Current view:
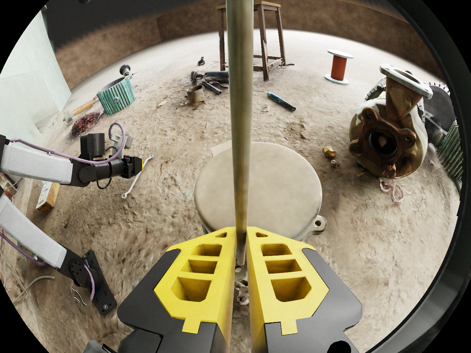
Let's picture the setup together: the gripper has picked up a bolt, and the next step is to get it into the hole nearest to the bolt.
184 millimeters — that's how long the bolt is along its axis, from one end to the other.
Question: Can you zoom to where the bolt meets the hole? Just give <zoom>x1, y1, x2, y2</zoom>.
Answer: <zoom>190, 220, 290, 320</zoom>
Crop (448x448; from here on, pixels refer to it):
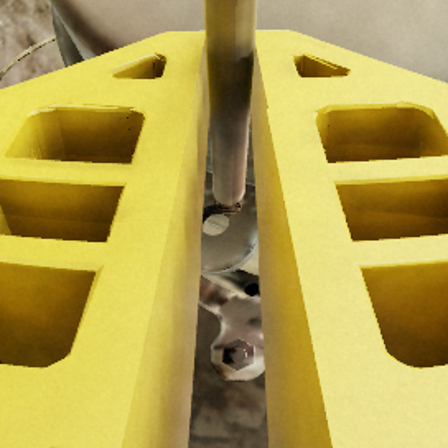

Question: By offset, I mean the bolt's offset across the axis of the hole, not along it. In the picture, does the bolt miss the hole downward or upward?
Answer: It misses upward in the picture.

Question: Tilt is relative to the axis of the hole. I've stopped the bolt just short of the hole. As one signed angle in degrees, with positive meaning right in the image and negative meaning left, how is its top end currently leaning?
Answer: 4°

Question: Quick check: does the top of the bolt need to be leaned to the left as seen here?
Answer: Yes.

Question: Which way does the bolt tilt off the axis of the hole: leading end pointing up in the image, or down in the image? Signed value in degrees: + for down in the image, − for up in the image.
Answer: 5

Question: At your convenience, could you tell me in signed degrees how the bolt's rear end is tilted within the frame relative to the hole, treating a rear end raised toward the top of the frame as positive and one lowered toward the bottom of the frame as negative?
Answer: +5°
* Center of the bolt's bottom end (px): [228, 202]
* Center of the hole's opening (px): [213, 220]
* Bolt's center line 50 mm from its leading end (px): [229, 97]
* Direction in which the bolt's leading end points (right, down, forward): [0.02, 0.70, 0.72]
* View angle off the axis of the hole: 11°

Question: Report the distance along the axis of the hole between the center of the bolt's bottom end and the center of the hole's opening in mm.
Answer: Can't tell exactly from nearly end-on: about 0 to 13 mm. A side view would help.
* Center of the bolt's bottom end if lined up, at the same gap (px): [210, 214]
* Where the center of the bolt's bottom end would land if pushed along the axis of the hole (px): [231, 209]
